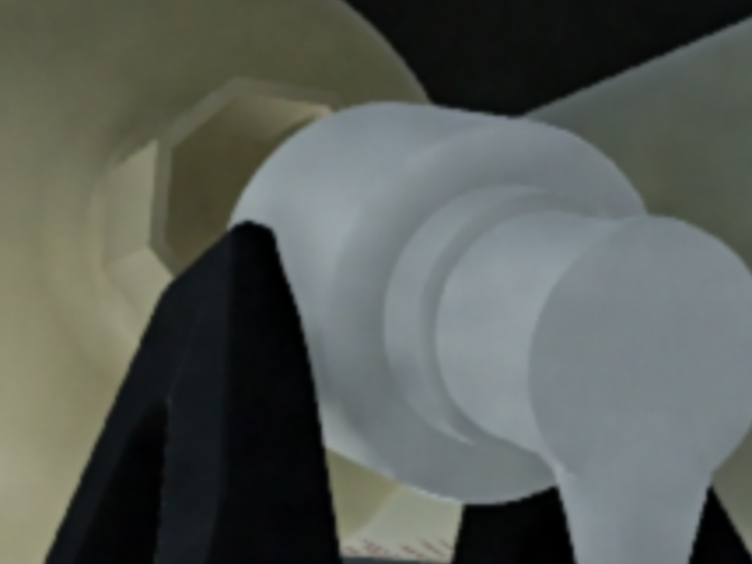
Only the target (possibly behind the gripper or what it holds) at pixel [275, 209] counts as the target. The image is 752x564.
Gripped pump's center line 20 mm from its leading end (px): [500, 314]
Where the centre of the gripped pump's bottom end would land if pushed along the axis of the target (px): [353, 287]
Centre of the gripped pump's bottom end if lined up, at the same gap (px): [302, 196]
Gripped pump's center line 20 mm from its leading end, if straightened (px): [492, 246]
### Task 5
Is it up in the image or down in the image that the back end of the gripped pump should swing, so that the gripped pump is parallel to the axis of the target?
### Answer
Up
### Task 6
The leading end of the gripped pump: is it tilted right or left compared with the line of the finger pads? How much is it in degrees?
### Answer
1° right
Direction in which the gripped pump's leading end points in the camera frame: [-0.30, -0.12, 0.95]
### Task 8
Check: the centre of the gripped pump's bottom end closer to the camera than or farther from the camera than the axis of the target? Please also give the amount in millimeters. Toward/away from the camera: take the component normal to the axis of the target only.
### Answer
4.3 mm farther
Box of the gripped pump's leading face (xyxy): [219, 103, 539, 449]
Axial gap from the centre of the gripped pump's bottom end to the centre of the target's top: 6.6 mm
